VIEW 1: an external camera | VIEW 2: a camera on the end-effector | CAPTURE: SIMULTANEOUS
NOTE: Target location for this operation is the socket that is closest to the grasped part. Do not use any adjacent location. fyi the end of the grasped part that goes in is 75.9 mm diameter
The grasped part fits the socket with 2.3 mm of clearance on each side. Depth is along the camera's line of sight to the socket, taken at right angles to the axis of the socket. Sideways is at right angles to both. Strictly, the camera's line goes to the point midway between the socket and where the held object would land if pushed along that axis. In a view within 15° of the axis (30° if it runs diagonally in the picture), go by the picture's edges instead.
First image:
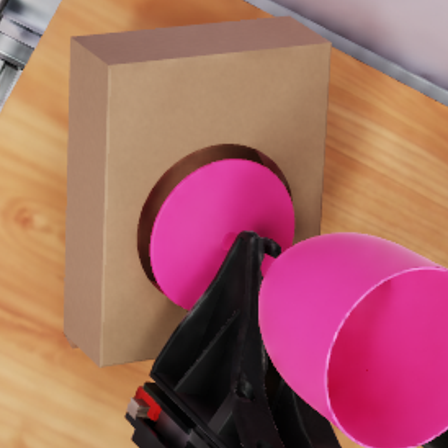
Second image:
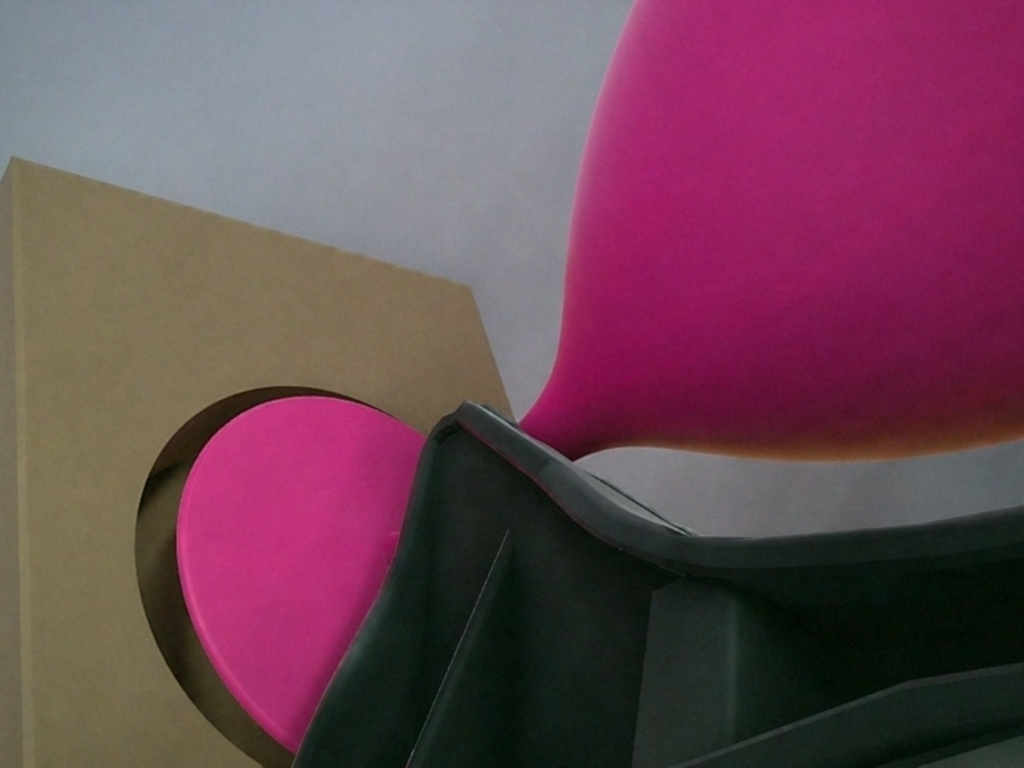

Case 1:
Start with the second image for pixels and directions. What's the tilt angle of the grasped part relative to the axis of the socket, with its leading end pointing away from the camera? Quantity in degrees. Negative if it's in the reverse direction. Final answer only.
-3.4

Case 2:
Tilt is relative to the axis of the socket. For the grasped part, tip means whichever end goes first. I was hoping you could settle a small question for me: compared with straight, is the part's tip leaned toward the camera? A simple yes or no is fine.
Yes

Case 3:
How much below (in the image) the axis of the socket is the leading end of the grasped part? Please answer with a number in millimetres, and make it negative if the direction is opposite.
3.7
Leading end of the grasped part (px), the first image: [221, 236]
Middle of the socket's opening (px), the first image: [216, 225]
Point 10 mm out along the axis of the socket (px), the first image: [225, 233]
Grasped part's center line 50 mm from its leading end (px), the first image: [274, 270]
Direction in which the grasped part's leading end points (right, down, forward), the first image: [-0.53, -0.31, 0.79]
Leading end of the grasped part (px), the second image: [377, 577]
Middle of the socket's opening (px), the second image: [355, 569]
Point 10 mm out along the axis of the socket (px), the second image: [384, 544]
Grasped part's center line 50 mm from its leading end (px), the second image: [564, 424]
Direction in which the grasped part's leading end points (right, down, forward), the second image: [-0.64, 0.57, 0.52]
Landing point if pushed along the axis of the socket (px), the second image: [364, 588]
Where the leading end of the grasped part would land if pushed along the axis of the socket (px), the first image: [217, 232]
